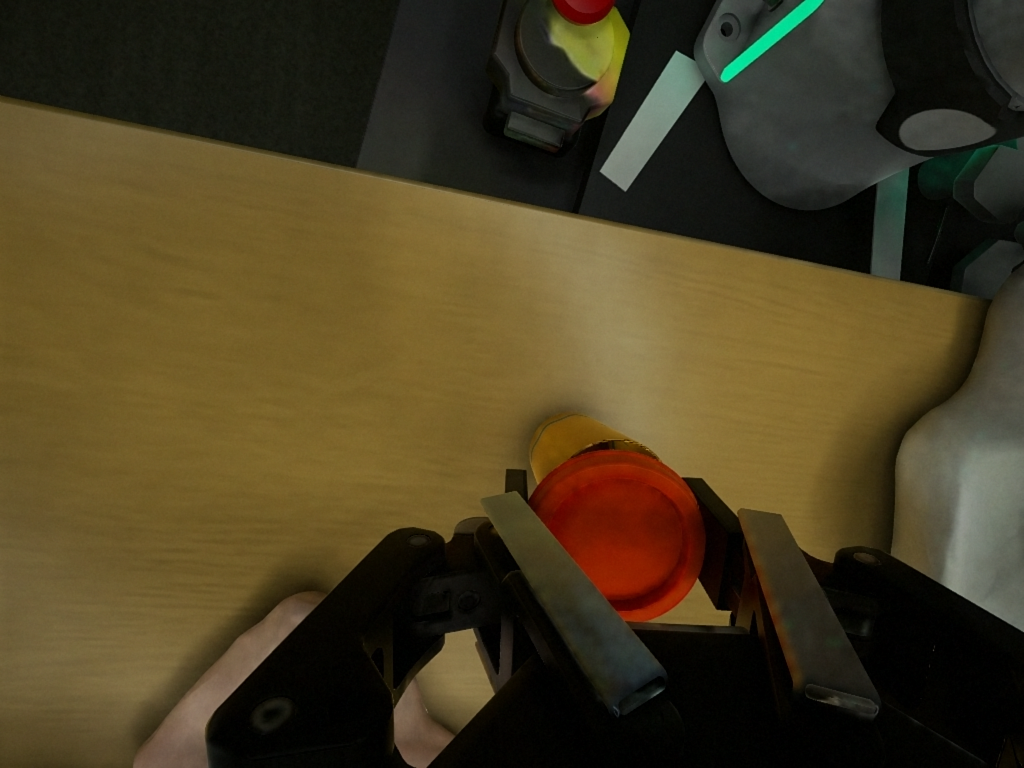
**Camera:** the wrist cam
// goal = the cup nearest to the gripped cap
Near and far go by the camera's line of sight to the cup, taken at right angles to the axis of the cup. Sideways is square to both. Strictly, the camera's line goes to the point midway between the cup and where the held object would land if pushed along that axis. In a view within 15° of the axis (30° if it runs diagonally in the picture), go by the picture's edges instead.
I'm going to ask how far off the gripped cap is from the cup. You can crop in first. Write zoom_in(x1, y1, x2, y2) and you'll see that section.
zoom_in(370, 340, 710, 680)
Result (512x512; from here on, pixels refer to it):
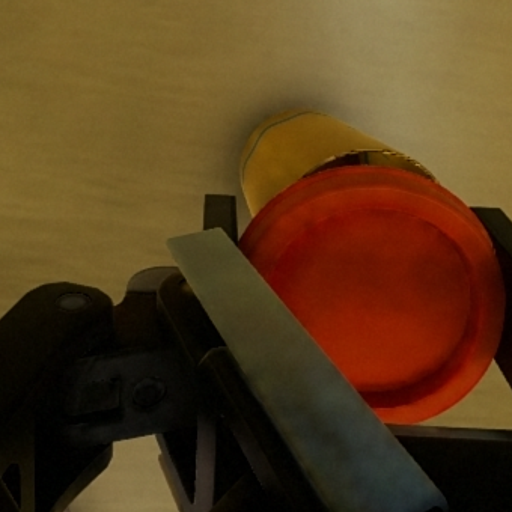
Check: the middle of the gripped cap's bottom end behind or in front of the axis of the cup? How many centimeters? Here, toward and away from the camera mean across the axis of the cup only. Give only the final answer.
In front, 0.83 cm
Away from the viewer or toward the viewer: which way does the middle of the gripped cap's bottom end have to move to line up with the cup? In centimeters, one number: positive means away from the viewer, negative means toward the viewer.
+0.83
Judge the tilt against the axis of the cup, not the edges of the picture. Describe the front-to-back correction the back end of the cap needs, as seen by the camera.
Leaning away from the camera
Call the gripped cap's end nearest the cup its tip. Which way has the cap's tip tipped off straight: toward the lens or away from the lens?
Away from the lens, by 5.6°.
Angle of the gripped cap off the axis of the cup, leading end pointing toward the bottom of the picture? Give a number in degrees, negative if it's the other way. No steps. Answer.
-10.2
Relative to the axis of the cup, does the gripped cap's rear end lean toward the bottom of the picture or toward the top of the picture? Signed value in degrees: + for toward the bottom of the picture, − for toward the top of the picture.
+10.2
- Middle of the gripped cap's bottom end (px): (363, 292)
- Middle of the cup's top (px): (366, 243)
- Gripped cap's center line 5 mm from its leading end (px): (368, 305)
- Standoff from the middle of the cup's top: 2.48 cm
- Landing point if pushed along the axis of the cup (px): (318, 246)
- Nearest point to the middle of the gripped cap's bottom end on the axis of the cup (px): (417, 288)
